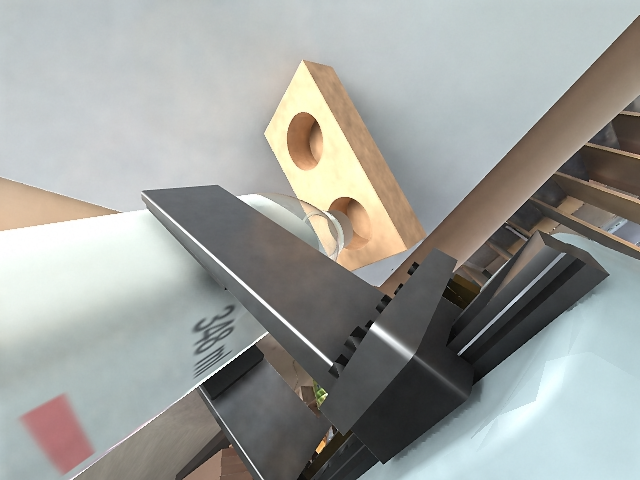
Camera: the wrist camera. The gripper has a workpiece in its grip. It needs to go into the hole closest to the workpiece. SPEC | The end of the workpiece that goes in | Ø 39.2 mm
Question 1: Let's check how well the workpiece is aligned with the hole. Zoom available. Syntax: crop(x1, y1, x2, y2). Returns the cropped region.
crop(150, 80, 420, 350)
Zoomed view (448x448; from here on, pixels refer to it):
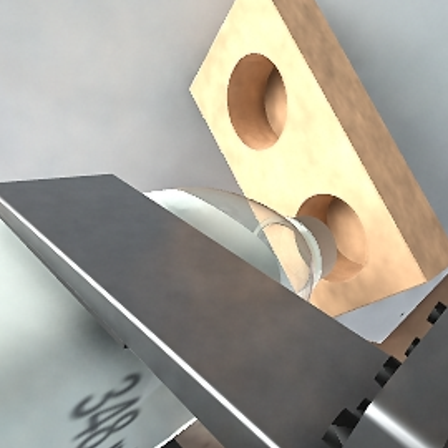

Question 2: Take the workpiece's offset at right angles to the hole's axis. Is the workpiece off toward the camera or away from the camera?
away from the camera

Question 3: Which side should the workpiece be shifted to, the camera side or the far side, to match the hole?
The camera side, 9.2 mm.

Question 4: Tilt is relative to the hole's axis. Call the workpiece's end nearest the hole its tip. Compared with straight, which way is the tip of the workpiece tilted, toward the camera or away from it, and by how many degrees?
Away from the camera, 10.4°

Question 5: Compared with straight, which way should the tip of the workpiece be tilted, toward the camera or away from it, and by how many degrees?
Toward the camera, 10.4°

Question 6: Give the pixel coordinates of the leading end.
(307, 248)

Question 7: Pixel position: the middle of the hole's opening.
(327, 239)

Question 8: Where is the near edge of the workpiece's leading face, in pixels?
(333, 237)

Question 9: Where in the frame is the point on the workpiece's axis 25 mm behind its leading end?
(277, 261)

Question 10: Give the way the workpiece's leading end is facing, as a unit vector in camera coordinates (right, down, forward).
[0.59, -0.26, 0.77]

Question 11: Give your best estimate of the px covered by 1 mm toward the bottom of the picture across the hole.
2.1

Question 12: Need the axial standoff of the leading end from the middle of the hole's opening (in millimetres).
6.0

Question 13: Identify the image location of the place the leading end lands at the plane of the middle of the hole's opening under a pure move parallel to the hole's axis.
(315, 245)

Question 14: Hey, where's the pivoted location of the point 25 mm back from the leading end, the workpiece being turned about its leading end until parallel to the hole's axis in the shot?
(271, 264)

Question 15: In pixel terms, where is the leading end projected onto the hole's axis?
(319, 243)
